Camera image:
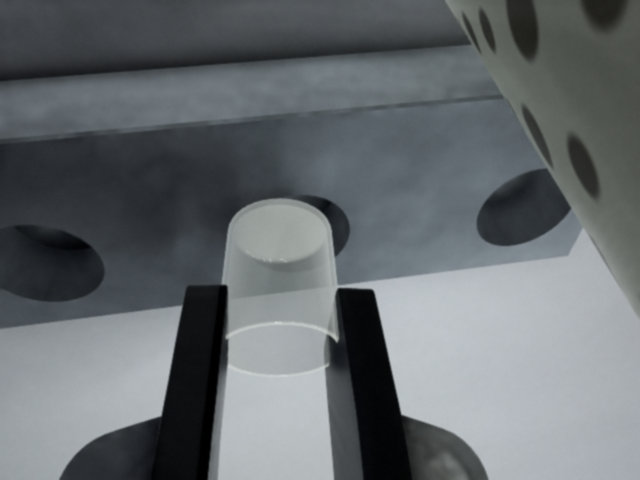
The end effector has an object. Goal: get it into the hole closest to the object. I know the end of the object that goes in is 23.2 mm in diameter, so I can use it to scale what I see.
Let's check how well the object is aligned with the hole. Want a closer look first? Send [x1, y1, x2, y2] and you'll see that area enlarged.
[160, 110, 430, 380]
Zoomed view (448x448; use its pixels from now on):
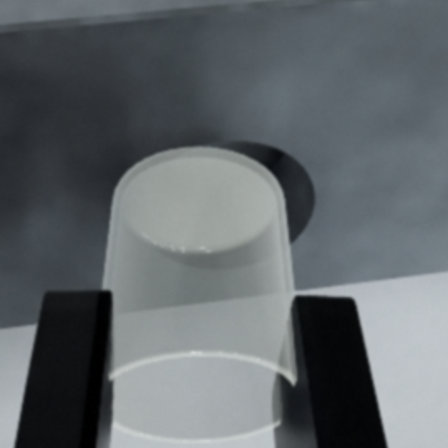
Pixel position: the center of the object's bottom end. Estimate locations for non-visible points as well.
[199, 200]
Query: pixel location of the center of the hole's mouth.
[228, 210]
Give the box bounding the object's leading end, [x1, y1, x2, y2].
[114, 142, 283, 250]
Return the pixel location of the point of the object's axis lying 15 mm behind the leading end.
[199, 296]
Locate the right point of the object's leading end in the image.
[284, 195]
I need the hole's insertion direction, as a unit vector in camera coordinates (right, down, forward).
[-0.15, -0.69, 0.70]
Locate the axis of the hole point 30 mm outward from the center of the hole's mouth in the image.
[259, 394]
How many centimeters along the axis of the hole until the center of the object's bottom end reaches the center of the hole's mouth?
0.2 cm
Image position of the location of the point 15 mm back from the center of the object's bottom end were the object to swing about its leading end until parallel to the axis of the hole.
[211, 285]
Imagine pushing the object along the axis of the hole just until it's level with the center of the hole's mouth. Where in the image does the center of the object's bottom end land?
[198, 191]
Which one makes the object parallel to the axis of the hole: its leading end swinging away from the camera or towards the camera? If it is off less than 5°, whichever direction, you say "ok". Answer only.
away
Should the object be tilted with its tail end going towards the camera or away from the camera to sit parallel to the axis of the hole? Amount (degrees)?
7° towards
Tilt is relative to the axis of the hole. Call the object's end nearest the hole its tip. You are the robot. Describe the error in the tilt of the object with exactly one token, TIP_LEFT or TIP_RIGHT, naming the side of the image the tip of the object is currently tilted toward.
TIP_RIGHT
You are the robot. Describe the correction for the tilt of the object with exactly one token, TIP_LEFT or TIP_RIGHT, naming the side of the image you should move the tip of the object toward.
TIP_LEFT
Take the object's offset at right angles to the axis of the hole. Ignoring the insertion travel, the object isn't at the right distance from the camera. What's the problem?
It's too close to the camera.
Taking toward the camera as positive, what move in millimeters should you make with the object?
-4 mm
